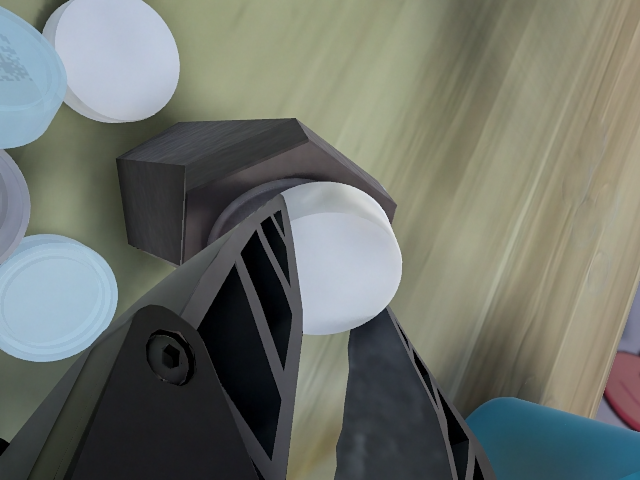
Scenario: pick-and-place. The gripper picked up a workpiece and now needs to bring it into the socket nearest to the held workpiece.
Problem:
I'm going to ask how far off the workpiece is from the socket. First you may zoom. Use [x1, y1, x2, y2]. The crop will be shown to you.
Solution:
[150, 10, 510, 370]
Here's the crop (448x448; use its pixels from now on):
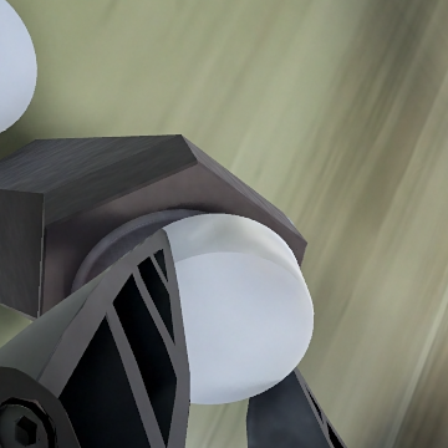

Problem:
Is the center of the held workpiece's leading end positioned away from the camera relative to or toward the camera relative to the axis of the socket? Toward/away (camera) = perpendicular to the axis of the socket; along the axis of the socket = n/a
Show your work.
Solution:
Leading end at [211, 293], socket at [173, 303]
Gap along the axis ≈ 4.5 mm
Pushed straight in, it lands at [205, 281]
Its miss has a component of 8.8 px toward the camera
Scale that way ≈ 4.49 px/mm
Offset = 8.8 / 4.49 = 2.0 mm
Answer: Toward

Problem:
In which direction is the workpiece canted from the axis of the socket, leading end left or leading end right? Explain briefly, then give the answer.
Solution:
Leading end at [211, 293]
10 mm back along its center line: [217, 327]
If it were straight, that would be at [225, 324]
The difference has a component of 8.2 px left
At about 6.03 px/mm, that's 8.2 / 6.03 = 1.4 mm
Its tail end leans asin(1.4 / 10) = 8° that way, so its leading end points right
Answer: Right

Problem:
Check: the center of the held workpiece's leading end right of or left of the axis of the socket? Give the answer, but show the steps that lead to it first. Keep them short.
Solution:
Leading end at [211, 293], socket at [173, 303]
Gap along the axis ≈ 4.5 mm
Pushed straight in, it lands at [205, 281]
Its miss has a component of 38.1 px right
Scale that way ≈ 5.38 px/mm
Offset = 38.1 / 5.38 = 7.1 mm
Answer: Right
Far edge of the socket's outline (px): [200, 369]
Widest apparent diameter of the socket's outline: 188 px
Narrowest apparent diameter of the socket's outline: 155 px
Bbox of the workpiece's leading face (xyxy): [120, 212, 300, 362]
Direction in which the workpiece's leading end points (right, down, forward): [-0.10, -0.56, 0.82]
